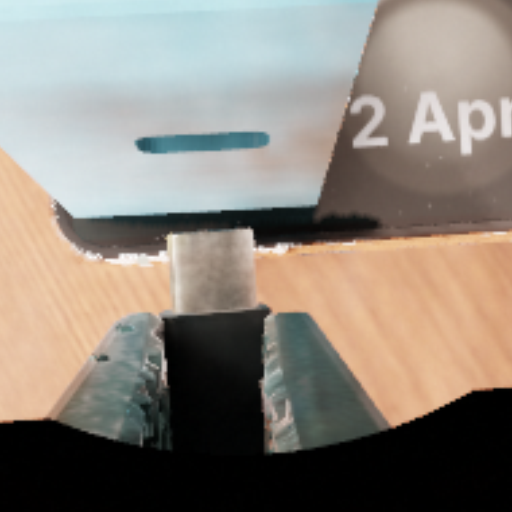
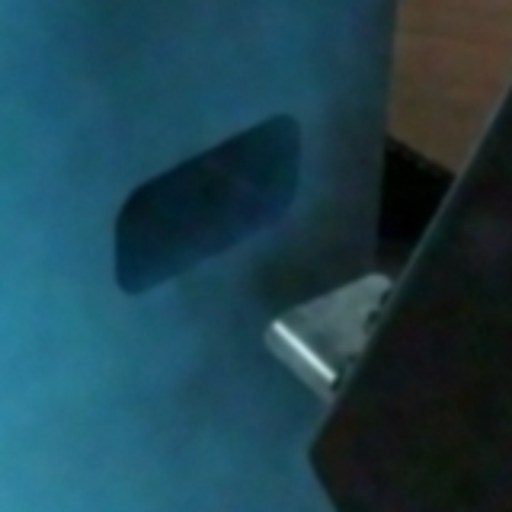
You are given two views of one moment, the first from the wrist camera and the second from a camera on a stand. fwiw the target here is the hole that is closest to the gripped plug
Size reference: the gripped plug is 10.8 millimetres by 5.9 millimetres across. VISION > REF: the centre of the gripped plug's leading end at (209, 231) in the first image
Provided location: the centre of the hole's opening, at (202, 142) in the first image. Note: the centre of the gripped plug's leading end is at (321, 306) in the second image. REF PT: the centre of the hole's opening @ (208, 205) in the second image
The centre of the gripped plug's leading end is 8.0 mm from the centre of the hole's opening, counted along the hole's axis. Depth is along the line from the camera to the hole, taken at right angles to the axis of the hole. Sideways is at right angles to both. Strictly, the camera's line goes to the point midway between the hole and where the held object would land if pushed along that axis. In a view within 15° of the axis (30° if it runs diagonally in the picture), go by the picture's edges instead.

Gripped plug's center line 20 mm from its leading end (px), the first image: (223, 437)
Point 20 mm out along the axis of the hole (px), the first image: (213, 357)
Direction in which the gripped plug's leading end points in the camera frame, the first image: [-0.06, -0.99, -0.15]
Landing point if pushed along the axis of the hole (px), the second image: (210, 232)
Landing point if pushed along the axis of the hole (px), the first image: (205, 147)
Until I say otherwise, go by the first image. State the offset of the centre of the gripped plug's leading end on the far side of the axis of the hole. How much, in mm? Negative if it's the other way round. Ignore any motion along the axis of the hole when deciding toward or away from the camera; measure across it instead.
+2
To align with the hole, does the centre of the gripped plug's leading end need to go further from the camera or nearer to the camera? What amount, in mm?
Nearer, 2 mm
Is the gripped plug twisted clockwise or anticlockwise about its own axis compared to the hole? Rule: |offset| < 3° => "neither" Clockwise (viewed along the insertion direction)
Clockwise
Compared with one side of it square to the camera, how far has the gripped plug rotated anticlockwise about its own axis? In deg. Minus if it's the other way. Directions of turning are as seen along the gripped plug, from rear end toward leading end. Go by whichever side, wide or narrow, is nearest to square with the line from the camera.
-8
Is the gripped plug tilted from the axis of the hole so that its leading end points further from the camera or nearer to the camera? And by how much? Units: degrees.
Nearer, 12°
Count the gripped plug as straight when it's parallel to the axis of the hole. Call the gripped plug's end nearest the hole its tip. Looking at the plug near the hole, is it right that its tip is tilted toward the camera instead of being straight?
Yes
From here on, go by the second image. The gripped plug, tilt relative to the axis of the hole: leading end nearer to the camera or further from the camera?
Nearer
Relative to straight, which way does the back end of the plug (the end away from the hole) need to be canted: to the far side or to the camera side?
Camera side
